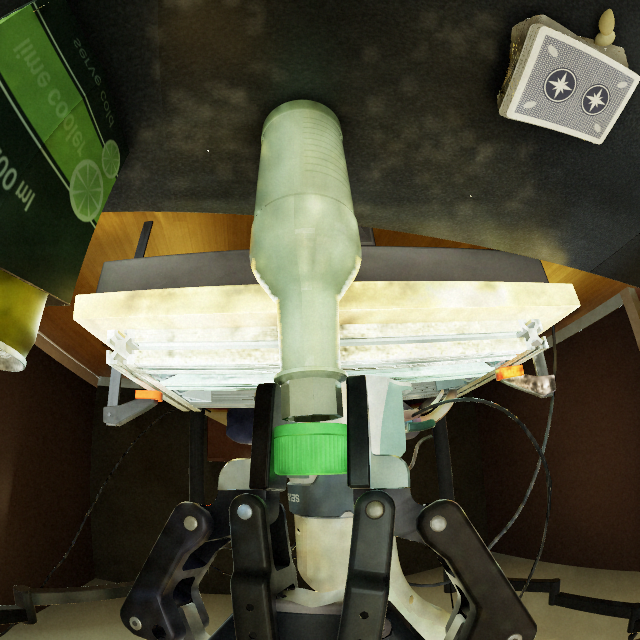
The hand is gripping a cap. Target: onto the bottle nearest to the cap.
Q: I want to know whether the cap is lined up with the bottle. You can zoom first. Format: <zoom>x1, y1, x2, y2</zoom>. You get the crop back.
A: <zoom>270, 390, 400, 520</zoom>
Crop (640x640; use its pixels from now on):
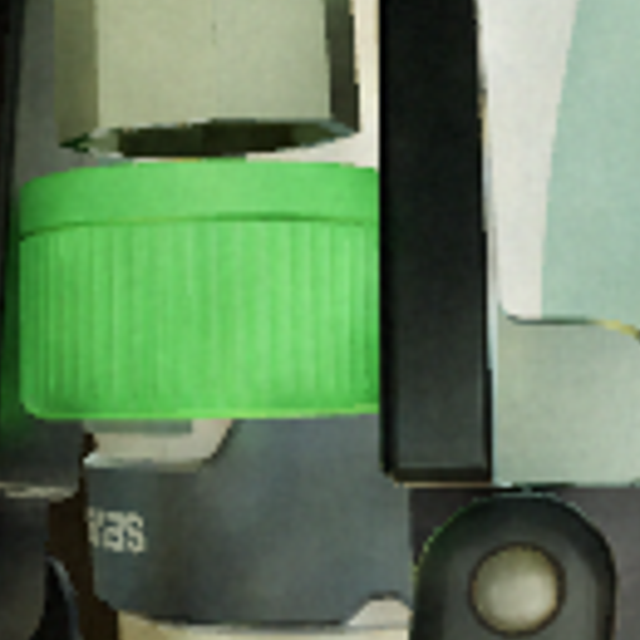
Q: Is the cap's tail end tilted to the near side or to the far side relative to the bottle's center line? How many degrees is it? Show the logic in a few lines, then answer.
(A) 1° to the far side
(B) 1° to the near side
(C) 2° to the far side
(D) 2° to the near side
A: If it were straight, the cap would be seen about 84° from end-on
It's seen about 82° from end-on
Its tail end leans 84 - 82 = 2° to the near side, so its leading end points to the far side
Final answer: D
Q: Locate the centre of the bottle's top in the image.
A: [210, 140]
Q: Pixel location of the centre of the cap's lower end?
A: [212, 188]
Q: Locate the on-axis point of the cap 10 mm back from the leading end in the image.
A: [216, 333]
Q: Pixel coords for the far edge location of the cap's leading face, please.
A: [213, 212]
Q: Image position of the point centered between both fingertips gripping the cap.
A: [228, 4]
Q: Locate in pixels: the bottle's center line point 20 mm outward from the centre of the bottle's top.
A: [225, 425]
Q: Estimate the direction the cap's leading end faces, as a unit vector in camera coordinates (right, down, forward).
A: [-0.03, -0.89, 0.45]
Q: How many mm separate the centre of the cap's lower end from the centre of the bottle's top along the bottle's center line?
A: 3.6 mm
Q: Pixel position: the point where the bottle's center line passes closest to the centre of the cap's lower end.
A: [213, 191]
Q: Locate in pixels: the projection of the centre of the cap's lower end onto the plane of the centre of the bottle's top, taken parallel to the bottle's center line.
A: [210, 136]
